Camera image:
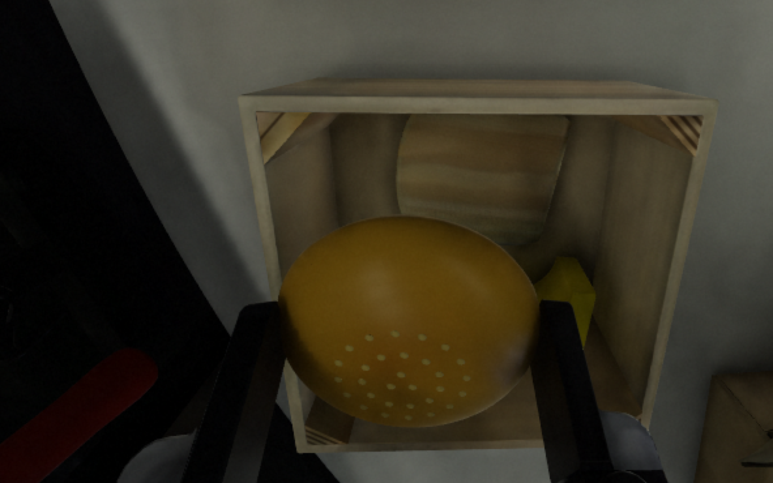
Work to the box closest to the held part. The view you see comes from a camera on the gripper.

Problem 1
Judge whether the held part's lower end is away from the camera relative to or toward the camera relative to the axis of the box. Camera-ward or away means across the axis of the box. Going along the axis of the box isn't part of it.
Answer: toward
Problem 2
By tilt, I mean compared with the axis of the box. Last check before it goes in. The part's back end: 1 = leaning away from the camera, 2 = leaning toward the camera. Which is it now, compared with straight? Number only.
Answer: 1
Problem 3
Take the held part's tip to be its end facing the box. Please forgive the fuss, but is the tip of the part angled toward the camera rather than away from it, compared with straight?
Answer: Yes
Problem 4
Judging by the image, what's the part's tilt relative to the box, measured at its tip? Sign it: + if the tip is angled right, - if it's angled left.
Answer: 1.5°
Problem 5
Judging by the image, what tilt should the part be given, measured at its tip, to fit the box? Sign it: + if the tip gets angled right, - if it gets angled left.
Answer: -1.5°
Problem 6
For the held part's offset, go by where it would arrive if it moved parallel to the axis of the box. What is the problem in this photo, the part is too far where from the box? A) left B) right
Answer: A
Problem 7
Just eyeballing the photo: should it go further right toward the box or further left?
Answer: It should go further right.
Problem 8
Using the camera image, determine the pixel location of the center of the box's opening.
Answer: (477, 302)
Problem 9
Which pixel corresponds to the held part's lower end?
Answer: (413, 313)
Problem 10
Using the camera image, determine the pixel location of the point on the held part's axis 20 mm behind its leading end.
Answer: (402, 377)
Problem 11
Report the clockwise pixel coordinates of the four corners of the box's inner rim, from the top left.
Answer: (253, 110), (703, 114), (637, 439), (306, 445)
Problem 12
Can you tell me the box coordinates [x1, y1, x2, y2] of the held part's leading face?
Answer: [289, 211, 533, 390]
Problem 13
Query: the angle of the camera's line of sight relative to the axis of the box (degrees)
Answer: 36.4 degrees
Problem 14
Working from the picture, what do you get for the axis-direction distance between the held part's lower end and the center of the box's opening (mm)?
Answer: 12 mm
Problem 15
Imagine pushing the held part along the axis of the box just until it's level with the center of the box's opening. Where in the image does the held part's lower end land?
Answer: (417, 288)
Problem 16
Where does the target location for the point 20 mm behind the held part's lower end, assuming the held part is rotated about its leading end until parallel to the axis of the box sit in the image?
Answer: (404, 367)
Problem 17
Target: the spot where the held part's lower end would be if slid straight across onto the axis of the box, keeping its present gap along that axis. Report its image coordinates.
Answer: (479, 328)
